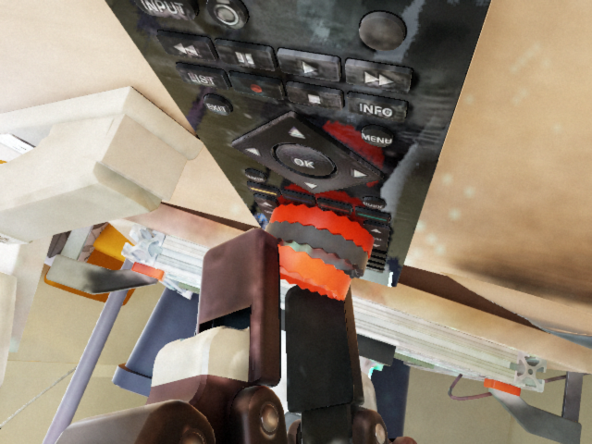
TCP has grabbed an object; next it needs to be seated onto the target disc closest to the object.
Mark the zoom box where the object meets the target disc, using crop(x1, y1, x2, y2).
crop(190, 120, 410, 340)
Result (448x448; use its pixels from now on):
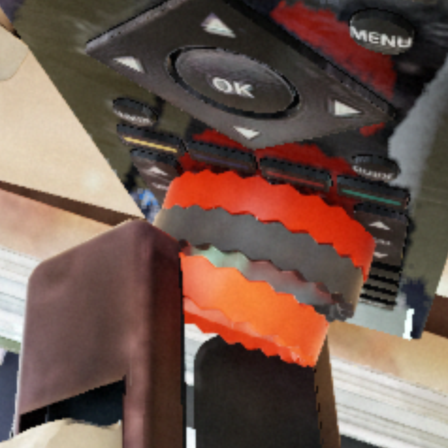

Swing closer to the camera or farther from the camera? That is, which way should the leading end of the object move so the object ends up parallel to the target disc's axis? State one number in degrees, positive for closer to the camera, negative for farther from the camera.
-4

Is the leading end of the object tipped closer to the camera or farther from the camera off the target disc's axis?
closer

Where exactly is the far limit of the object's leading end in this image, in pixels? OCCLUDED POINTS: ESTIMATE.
(217, 294)

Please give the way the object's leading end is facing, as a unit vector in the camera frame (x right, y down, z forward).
[0.37, -0.91, 0.21]

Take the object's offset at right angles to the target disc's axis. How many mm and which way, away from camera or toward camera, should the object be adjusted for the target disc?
9 mm away from the camera.

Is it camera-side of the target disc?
Yes.

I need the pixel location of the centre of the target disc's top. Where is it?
(246, 285)

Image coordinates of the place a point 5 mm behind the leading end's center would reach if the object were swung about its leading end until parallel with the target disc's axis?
(208, 314)

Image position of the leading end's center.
(219, 280)

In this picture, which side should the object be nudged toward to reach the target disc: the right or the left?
It should be nudged toward the right.

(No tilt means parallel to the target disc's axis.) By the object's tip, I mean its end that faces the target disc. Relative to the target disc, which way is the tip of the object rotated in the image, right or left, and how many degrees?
Right, 4 degrees

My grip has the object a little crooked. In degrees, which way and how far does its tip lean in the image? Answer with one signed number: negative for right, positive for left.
-4°

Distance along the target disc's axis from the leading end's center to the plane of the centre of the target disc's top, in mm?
2 mm

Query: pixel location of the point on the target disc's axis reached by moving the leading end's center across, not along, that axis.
(242, 300)

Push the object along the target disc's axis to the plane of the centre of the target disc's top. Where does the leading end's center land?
(224, 265)
